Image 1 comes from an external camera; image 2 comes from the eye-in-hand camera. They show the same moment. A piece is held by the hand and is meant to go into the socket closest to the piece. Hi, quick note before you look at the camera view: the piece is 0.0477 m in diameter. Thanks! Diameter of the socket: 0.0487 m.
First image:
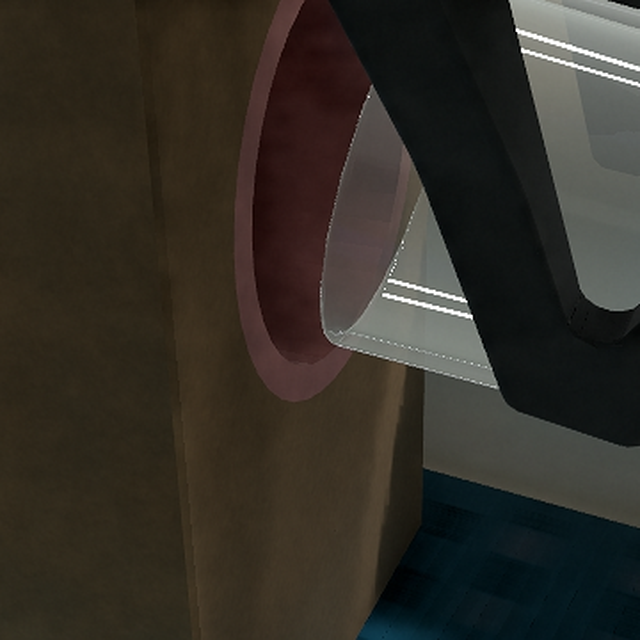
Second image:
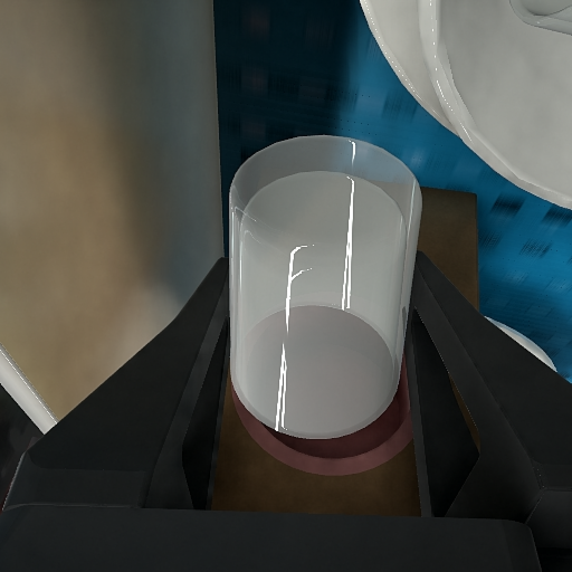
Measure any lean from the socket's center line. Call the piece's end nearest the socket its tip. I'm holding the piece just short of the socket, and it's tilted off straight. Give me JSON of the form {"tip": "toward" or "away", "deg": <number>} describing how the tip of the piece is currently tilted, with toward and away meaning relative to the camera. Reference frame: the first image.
{"tip": "toward", "deg": 5}

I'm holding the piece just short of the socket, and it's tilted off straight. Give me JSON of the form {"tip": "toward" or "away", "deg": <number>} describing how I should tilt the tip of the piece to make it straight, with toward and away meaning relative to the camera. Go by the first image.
{"tip": "away", "deg": 5}

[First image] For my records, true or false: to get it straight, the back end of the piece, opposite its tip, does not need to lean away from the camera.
True

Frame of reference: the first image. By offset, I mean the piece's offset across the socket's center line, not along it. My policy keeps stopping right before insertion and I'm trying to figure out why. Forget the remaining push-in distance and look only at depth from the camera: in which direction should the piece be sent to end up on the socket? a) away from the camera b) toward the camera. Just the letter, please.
b

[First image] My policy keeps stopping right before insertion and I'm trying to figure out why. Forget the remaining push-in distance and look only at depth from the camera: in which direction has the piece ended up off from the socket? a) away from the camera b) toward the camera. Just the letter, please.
a

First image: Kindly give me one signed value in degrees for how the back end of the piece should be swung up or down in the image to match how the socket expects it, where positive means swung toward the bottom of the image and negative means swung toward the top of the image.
-9°

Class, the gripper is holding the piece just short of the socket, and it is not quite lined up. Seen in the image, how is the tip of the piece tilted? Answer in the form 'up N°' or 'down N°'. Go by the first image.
up 9°

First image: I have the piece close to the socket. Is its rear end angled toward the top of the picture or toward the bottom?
Bottom

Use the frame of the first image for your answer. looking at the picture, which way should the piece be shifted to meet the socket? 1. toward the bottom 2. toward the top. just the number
1
